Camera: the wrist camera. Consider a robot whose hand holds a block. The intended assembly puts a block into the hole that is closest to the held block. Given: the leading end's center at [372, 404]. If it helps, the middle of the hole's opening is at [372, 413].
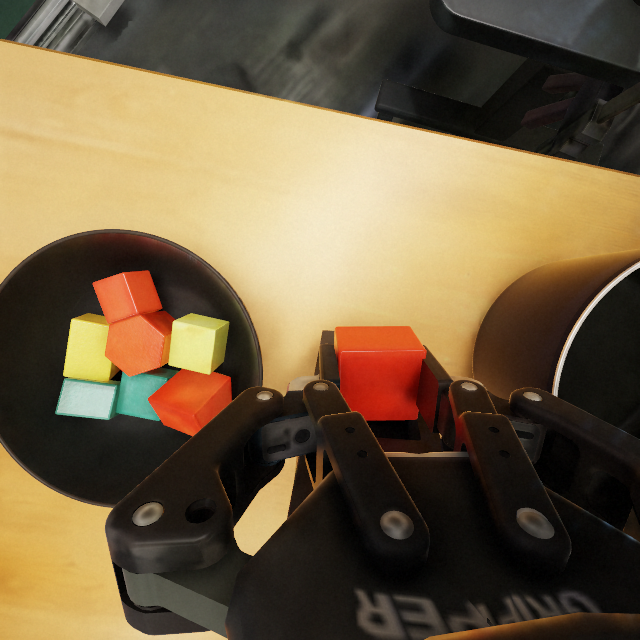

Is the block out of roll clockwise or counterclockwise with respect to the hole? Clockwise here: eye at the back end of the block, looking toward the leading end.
Counterclockwise
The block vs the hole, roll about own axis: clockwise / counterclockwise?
Counterclockwise
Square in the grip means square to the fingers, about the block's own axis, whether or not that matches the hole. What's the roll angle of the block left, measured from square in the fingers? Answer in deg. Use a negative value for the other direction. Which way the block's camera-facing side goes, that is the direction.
-1
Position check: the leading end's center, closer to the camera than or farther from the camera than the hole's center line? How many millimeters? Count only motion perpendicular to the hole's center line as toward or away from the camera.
Farther, 0.8 mm
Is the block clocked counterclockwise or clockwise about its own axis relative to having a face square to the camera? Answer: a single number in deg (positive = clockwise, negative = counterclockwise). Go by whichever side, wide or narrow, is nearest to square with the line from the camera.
-12
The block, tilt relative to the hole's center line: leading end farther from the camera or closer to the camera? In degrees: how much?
Closer, 4°
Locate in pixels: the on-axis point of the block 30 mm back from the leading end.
[376, 347]
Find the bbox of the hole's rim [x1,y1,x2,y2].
[326, 390, 421, 440]
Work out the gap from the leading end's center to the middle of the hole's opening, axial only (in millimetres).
4.9 mm
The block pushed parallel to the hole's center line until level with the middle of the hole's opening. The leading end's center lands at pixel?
[371, 412]
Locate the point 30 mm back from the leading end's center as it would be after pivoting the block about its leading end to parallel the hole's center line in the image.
[377, 350]
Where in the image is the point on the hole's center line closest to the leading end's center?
[372, 405]
